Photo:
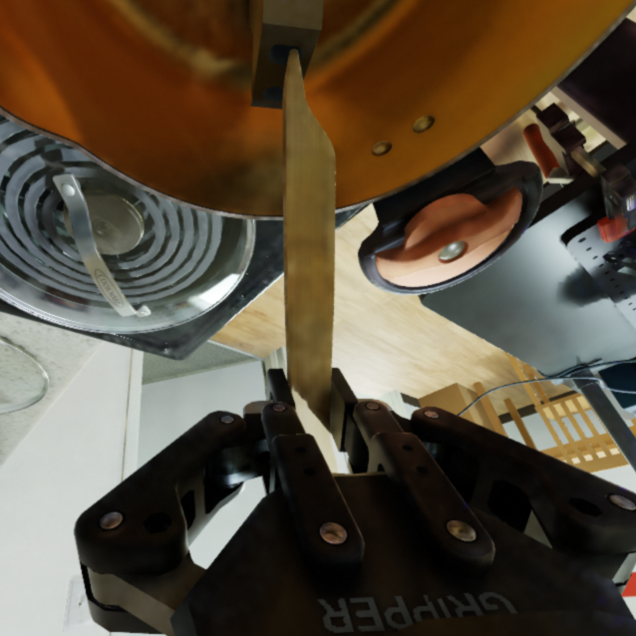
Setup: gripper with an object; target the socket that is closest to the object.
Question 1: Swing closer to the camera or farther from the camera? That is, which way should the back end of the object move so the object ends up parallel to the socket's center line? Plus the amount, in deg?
Farther, 5°

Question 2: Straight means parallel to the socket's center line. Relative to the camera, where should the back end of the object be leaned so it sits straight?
Away from the camera

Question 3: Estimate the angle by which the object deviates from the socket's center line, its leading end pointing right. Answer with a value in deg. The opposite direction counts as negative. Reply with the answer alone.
-3

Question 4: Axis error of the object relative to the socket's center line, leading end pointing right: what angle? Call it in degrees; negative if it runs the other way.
-3

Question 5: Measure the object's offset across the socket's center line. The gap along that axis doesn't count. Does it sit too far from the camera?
No.

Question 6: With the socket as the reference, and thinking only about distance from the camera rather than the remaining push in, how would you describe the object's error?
Closer to the camera than the target
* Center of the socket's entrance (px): (285, 55)
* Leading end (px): (293, 52)
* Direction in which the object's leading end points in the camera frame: [-0.01, -1.00, -0.01]
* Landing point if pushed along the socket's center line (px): (293, 48)
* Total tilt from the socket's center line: 6°
